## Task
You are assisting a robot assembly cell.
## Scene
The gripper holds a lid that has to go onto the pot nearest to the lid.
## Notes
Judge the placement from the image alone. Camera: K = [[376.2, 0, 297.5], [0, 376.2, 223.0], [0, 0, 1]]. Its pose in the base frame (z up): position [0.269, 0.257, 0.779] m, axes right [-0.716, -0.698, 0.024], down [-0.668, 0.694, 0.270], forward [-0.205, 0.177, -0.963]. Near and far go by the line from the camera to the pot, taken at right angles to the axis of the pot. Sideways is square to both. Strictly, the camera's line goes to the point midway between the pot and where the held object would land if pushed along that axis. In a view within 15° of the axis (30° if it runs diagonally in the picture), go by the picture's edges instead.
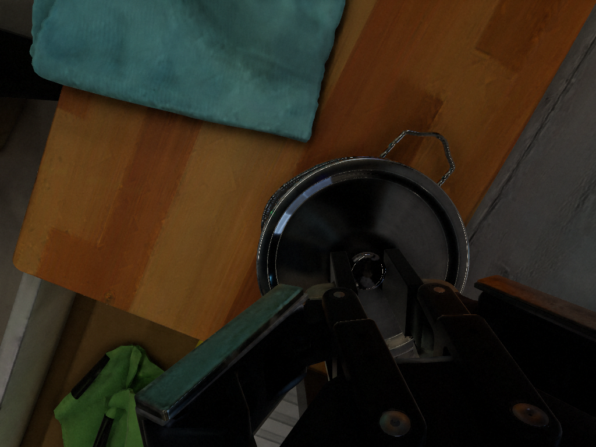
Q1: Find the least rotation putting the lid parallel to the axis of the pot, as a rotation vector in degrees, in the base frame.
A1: [-3, -3, 0]
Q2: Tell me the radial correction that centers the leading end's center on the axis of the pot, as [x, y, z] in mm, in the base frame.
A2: [-0.9, -0.7, 0.0]
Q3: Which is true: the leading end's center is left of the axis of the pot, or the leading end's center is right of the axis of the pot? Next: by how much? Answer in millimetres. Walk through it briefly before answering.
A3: Leading end at (361, 264), pot at (354, 245)
Gap along the axis ≈ 26.9 mm
Pushed straight on, it lands at (352, 245)
Its miss has a component of 1.7 px left
Scale that way ≈ 1.86 px/mm
Offset = 1.7 / 1.86 = 0.9 mm
Answer: Left, 0.9 mm
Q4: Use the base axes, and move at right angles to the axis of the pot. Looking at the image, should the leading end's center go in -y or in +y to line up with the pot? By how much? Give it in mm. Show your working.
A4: Move right ≈ 0.9 mm, along [-0.31, -0.95, 0.00]
Move away from the camera ≈ 0.6 mm, along [-0.95, 0.31, 0.00]
y: 0.9 × -0.95 + 0.6 × 0.31 = -0.7 mm
Answer: -y, 0.7 mm
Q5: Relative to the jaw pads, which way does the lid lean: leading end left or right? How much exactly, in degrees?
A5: 0 degrees
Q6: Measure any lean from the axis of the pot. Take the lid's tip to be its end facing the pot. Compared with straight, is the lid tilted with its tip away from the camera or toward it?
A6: It's tilted with its tip away from the camera.
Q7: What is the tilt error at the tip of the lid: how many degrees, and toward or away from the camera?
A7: 4° away from the camera
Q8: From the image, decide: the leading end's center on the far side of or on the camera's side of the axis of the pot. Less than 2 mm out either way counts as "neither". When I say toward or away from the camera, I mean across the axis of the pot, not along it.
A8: neither
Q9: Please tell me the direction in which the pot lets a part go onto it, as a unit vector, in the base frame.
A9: [0.00, 0.00, -1.00]
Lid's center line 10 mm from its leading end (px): (366, 270)
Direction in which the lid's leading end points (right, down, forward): [-0.02, -0.19, 0.98]
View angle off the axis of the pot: 21 degrees
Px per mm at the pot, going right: 1.9
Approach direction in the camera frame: [-0.02, -0.27, 0.96]
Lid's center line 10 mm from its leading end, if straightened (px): (366, 272)
